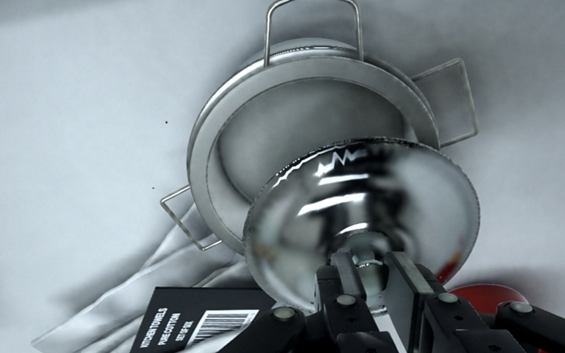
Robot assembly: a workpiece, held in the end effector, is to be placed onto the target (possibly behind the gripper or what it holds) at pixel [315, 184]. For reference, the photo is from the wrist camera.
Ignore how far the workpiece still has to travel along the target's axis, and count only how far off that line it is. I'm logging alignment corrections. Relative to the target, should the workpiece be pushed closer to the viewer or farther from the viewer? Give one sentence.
It should be pushed closer to the viewer.
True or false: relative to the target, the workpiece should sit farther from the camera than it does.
False
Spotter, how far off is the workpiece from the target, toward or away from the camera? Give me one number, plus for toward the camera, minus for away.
-25.9 mm
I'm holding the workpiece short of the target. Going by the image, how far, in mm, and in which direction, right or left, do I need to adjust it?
12.8 mm, left
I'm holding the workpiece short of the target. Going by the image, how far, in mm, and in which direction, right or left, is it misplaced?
12.8 mm, right
